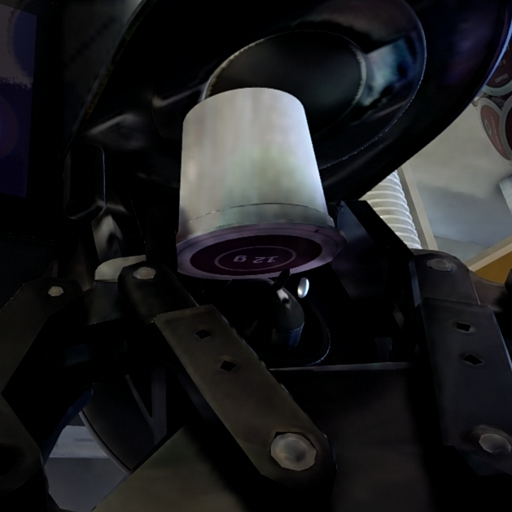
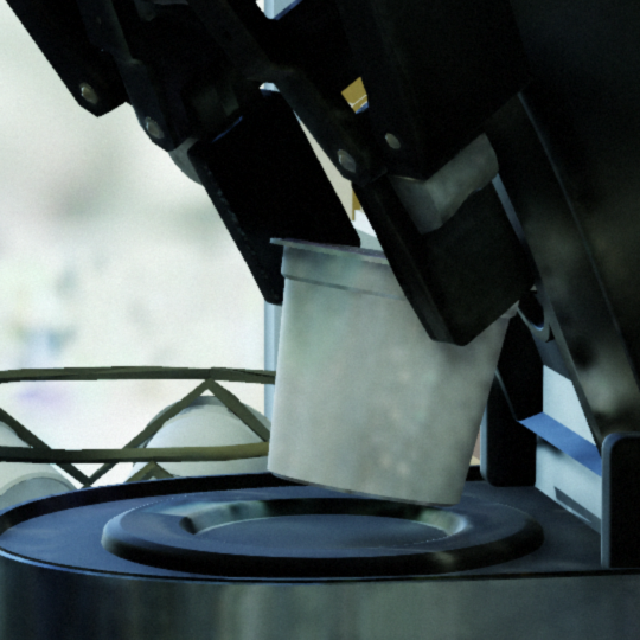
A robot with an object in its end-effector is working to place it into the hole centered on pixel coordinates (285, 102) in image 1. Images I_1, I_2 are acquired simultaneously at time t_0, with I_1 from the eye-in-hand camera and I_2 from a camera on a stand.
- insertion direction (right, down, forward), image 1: [-0.06, -0.87, 0.49]
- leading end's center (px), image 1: (242, 120)

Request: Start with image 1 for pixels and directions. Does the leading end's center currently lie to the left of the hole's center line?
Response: yes

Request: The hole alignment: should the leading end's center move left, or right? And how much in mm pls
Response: right, 14 mm
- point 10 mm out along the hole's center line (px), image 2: (324, 469)
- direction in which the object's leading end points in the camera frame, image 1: [-0.04, -0.95, 0.30]
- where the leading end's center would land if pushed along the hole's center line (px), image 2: (362, 532)
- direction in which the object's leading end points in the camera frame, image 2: [-0.18, 0.98, 0.01]
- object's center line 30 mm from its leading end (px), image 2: (390, 333)

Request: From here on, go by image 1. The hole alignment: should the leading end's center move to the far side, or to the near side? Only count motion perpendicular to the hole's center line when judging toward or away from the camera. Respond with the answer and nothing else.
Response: far side

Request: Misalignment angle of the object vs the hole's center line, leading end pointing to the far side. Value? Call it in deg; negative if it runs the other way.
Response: -11

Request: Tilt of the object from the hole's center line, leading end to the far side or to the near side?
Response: near side
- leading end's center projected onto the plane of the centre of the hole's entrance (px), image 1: (239, 100)
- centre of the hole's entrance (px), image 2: (324, 520)
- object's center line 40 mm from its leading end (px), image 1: (254, 243)
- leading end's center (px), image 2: (362, 489)
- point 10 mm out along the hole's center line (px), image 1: (291, 126)
